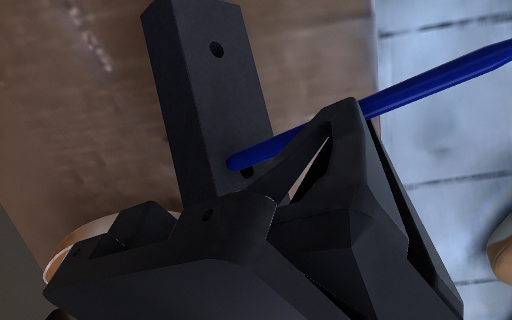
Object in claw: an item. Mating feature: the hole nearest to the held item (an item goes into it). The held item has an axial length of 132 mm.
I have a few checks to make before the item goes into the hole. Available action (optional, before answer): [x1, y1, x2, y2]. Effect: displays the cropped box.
[180, 80, 290, 190]
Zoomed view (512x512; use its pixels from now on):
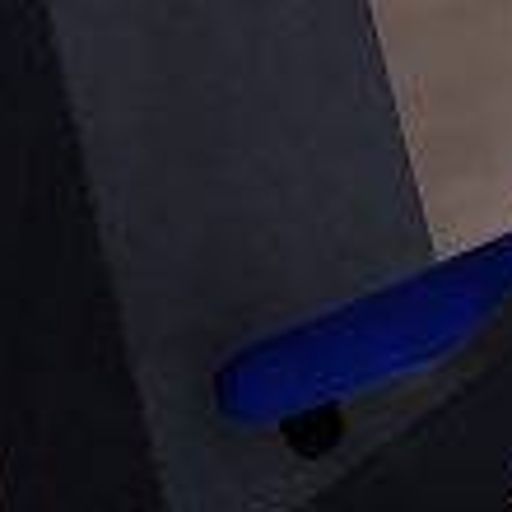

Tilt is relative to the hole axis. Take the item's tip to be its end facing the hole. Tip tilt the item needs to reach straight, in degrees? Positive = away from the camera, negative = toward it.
+7°

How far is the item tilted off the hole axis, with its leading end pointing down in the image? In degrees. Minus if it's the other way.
0

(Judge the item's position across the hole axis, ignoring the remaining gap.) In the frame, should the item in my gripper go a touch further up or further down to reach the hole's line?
down

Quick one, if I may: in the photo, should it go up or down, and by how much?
Down, 5.3 mm

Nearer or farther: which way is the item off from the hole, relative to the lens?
Nearer
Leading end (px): (235, 393)
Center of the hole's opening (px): (310, 420)
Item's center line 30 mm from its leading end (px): (472, 296)
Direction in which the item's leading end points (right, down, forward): [-0.74, 0.30, 0.60]

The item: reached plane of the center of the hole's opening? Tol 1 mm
Yes
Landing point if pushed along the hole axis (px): (230, 395)
